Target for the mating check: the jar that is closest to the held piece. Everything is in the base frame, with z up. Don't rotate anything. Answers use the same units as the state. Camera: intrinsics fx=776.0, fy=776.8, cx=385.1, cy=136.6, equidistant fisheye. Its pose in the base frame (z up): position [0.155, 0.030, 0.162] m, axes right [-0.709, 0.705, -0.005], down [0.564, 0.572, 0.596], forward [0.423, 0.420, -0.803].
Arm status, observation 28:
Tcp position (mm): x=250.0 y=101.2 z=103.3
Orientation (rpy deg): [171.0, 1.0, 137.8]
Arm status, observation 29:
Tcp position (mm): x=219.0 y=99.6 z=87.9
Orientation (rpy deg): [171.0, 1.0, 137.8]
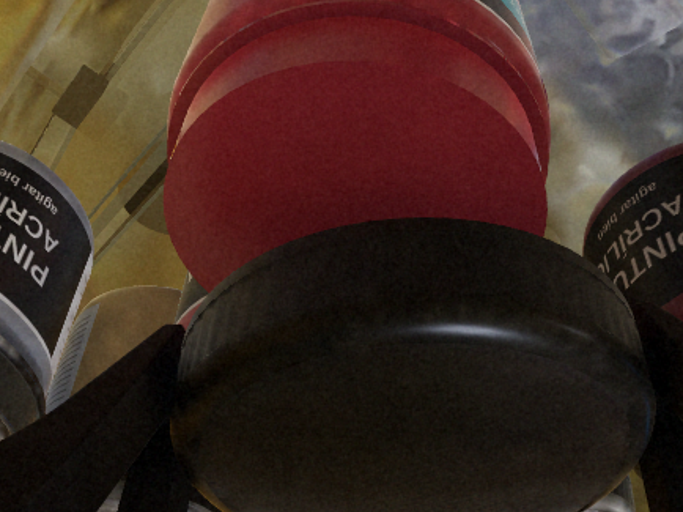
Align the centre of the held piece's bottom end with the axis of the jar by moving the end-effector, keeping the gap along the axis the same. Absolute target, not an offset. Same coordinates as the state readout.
x=215.9 y=83.8 z=87.9
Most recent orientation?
[171.0, 1.0, 137.8]
